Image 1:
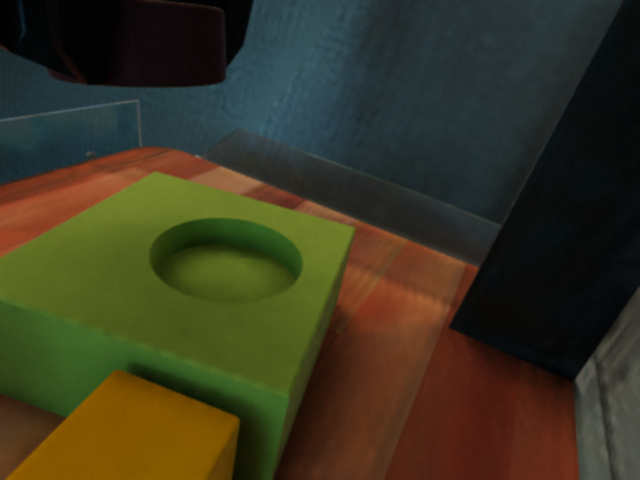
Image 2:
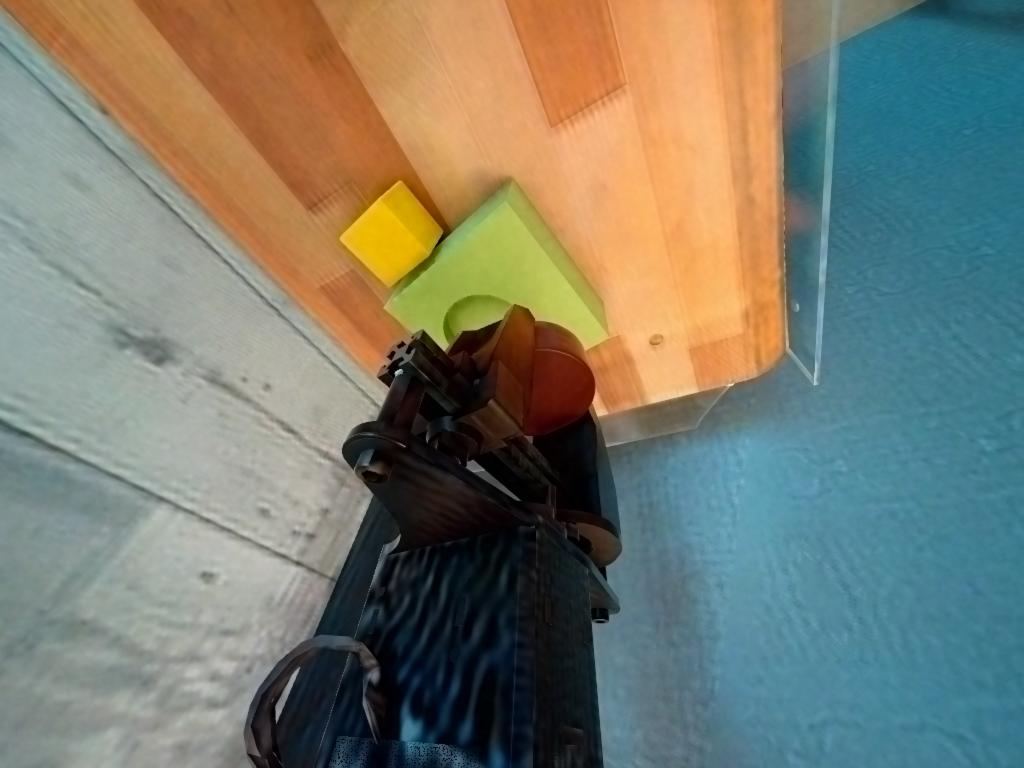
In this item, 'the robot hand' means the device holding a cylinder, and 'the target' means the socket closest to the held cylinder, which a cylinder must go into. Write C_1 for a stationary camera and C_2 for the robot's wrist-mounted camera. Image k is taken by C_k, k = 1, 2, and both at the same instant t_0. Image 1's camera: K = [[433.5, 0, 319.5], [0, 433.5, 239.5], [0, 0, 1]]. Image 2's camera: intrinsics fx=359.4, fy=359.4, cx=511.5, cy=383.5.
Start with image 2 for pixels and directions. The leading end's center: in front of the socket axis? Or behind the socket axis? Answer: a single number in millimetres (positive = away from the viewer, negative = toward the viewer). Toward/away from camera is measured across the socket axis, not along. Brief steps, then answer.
Image 2: leading end at [531, 367], socket at [485, 333]
Image 1: leading end at [142, 77], socket at [229, 254]
Let g be the gap along the axis, d the offset away from image 2's camera, and s the offset to the right in image 2
s ≈ 21.5 mm
In image 2 it looks 8.0 mm out along the axis: 0.6 g + 0.8 d - 0.08 s = 8.0
In image 1 it looks -25.0 mm across the axis (right is positive): 0.94 d - 0.35 s = -25.0
Solving: g = 41.0 mm, d = -18.6 mm
Answer: -18.6
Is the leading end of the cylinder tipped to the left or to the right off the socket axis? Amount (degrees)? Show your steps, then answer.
Leading end at [531, 367]
10 mm back along its center line: [534, 384]
If it were straight, that would be at [530, 385]
The difference has a component of 3.7 px to the right
At about 2.84 px/mm, that's 3.7 / 2.84 = 1.3 mm
Its tail end leans asin(1.3 / 10) = 7° that way, so its leading end points to the left
Answer: 7° left
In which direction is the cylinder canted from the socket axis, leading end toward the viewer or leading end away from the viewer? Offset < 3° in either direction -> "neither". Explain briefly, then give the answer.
Leading end at [531, 367]
10 mm back along its center line: [534, 384]
If it were straight, that would be at [530, 385]
The difference has a component of 1.4 px toward the viewer
At about 2.08 px/mm, that's 1.4 / 2.08 = 0.7 mm
Its tail end leans asin(0.7 / 10) = 4° that way, so its leading end points away from the viewer
Answer: Away
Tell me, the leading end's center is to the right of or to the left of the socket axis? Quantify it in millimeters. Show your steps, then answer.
Leading end at [531, 367], socket at [485, 333]
Gap along the axis ≈ 41.3 mm
Pushed straight in, it lands at [536, 308]
Its miss has a component of 45.5 px to the right
Scale that way ≈ 2.12 px/mm
Offset = 45.5 / 2.12 = 21.5 mm
Answer: 21.5 mm right
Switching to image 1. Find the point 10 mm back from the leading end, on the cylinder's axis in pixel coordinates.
[138, 33]
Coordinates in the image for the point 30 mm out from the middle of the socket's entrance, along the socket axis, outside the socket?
[238, 153]
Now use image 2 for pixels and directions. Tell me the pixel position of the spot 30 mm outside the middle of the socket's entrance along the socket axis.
[475, 373]
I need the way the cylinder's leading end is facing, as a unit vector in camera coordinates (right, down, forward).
[-0.05, -0.65, 0.76]
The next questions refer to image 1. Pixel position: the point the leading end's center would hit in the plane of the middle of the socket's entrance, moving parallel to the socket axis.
[145, 222]
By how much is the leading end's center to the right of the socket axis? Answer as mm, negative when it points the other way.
-23.3
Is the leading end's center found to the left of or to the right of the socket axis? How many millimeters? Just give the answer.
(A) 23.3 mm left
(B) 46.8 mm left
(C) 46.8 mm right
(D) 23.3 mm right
A
